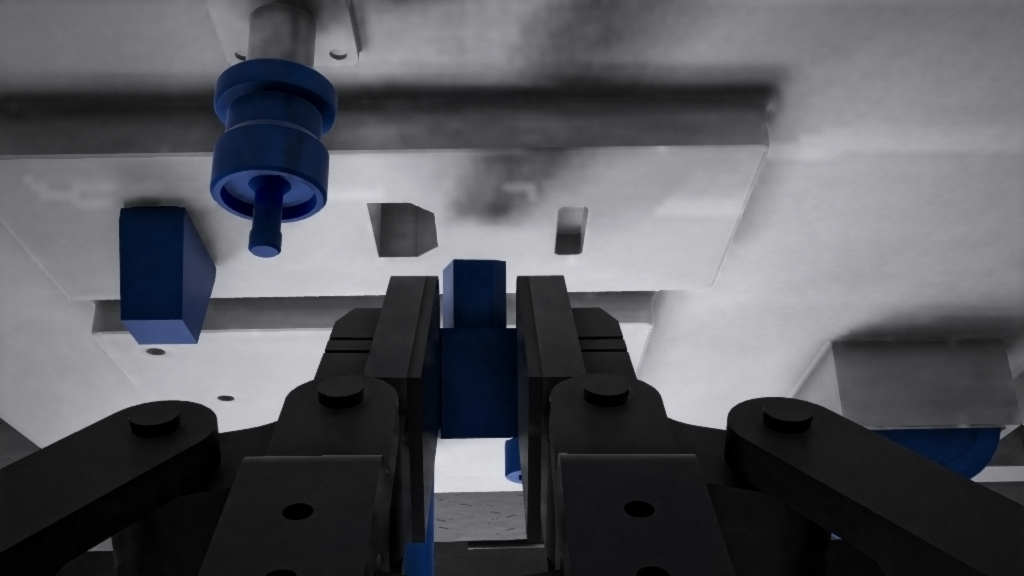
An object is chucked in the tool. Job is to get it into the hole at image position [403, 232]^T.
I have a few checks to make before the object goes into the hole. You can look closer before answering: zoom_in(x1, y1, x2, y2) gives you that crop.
zoom_in(220, 70, 650, 500)
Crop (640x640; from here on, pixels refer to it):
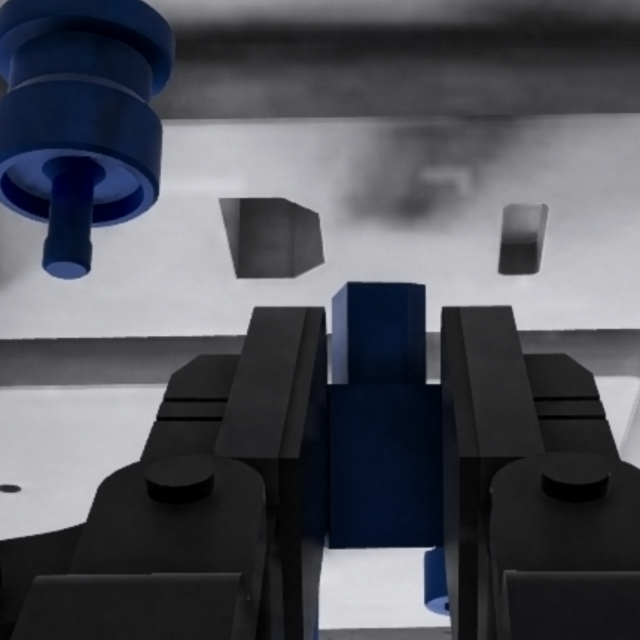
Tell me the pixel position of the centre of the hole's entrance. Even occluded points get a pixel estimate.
(273, 241)
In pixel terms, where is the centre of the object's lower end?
(377, 290)
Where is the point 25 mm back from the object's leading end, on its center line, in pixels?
(379, 535)
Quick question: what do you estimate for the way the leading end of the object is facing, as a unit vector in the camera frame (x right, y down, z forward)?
[-0.01, -1.00, 0.08]
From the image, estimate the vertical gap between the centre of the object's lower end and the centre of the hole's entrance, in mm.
8.9 mm
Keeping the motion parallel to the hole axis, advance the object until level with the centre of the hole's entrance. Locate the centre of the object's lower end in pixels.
(377, 215)
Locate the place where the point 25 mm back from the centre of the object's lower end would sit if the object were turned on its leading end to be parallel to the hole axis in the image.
(379, 523)
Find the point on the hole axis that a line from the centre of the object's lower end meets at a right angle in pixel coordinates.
(271, 315)
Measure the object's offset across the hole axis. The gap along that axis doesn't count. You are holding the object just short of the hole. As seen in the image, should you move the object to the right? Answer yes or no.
No
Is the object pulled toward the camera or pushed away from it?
pulled
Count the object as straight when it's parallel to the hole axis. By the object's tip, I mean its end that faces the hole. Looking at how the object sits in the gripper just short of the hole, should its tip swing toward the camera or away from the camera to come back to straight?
Its tip should swing 19.9° away from the camera.
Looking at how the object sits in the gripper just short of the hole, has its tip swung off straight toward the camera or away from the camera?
Its tip has swung 19.9° toward the camera.
